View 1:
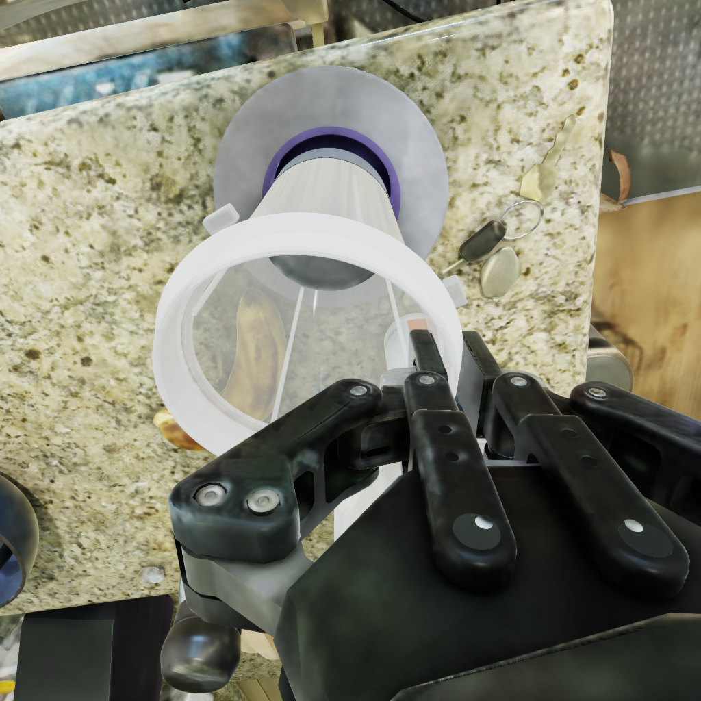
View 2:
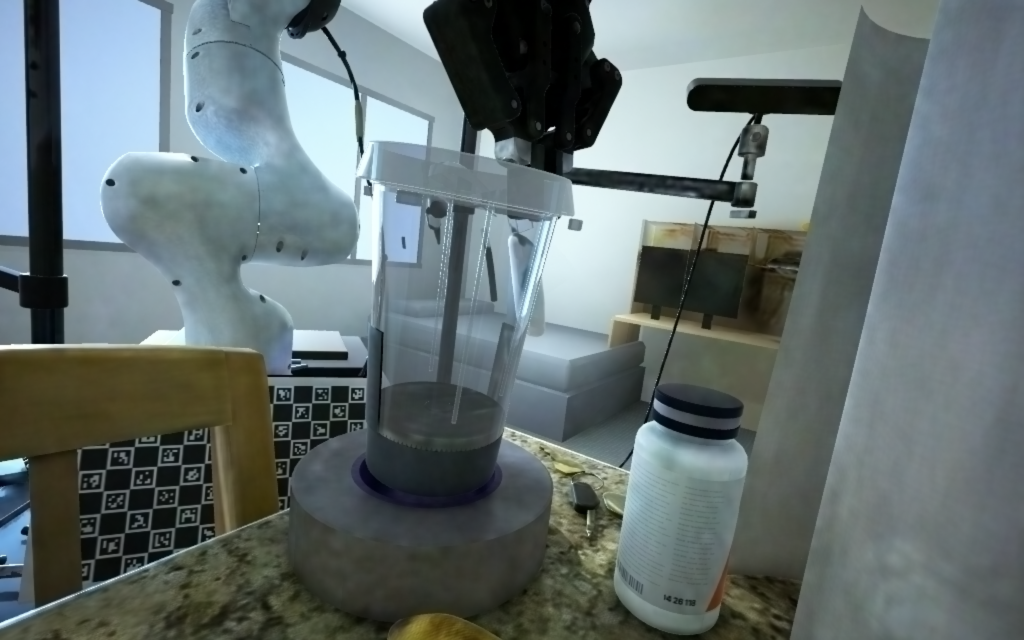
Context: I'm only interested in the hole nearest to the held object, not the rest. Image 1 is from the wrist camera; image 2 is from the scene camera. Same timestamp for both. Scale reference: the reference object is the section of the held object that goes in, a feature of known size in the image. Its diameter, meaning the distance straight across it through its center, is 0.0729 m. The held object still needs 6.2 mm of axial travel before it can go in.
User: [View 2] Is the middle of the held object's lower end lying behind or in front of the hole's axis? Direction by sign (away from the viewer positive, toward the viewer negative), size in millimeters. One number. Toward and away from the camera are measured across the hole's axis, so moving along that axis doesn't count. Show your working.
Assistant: View 2: leading end at (431, 460), hole at (428, 468)
View 1: leading end at (329, 209), hole at (331, 202)
Let g be the gap along the axis, d the offset away from view 2's camera, and s the offset to the right in view 2
s ≈ 1.0 mm
In view 2 it looks 4.3 mm out along the axis: 0.9 g + 0.44 d = 4.3
In view 1 it looks 4.4 mm out along the axis: 0.24 g - 0.83 d + 0.51 s = 4.4
Solving: g = 6.2 mm, d = -2.9 mm
=> -2.9
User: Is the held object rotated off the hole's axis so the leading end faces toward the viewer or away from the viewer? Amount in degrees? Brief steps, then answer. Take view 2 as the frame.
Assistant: If it were straight, the held object would be seen about 65° from end-on
It's seen about 60° from end-on
Its back end leans 65 - 60 = 5° toward the viewer, so its leading end points away from the viewer
=> away, 5 degrees
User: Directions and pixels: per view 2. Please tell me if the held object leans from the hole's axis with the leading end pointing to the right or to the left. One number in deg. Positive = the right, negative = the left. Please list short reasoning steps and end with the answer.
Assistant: Leading end at (431, 460)
50 mm back along its center line: (443, 376)
If it were straight, that would be at (439, 373)
The difference has a component of 3.7 px to the right
At about 1.88 px/mm, that's 3.7 / 1.88 = 2.0 mm
Its back end leans asin(2.0 / 50) = 2° that way, so its leading end points to the left
=> -2
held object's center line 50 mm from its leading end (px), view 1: (325, 245)
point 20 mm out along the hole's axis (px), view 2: (432, 434)
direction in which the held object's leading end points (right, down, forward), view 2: [-0.16, 0.96, 0.22]
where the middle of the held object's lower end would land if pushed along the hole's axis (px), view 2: (430, 471)
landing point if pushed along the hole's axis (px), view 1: (330, 207)
